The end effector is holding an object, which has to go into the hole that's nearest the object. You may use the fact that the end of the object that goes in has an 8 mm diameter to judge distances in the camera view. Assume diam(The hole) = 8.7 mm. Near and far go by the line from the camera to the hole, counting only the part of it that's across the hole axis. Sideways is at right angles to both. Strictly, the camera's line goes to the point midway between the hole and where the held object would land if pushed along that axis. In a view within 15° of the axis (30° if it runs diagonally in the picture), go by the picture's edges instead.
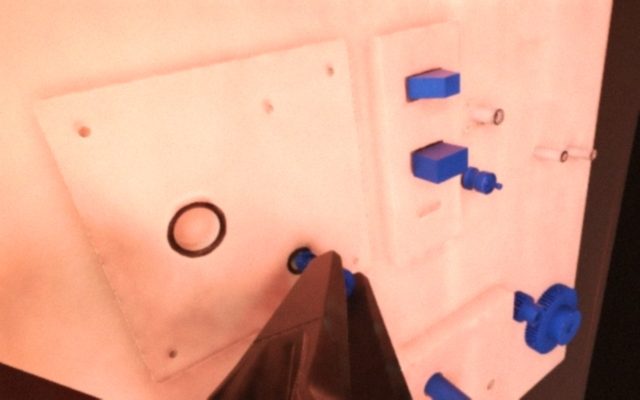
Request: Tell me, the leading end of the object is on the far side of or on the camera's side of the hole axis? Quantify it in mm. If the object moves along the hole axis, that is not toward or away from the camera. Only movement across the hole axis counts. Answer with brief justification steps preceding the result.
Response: Leading end at [304, 259], hole at [300, 260]
Gap along the axis ≈ 14.0 mm
Pushed straight in, it lands at [288, 246]
Its miss has a component of 18.0 px towards the camera
Scale that way ≈ 1.81 px/mm
Offset = 18.0 / 1.81 = 9.9 mm
So: Camera's side, 9.9 mm
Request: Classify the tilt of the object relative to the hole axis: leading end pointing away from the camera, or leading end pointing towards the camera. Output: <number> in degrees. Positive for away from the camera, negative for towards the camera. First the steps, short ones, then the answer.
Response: Leading end at [304, 259]
10 mm back along its center line: [315, 268]
If it were straight, that would be at [317, 270]
The difference has a component of 2.1 px towards the camera
At about 1.97 px/mm, that's 2.1 / 1.97 = 1.1 mm
Its tail end leans asin(1.1 / 10) = 6° that way, so its leading end points away from the camera
So: 6
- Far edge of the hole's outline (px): [306, 265]
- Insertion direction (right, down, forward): [-0.53, -0.28, 0.80]
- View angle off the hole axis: 39 degrees
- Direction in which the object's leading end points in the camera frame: [-0.47, -0.21, 0.86]
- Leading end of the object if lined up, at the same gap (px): [316, 274]
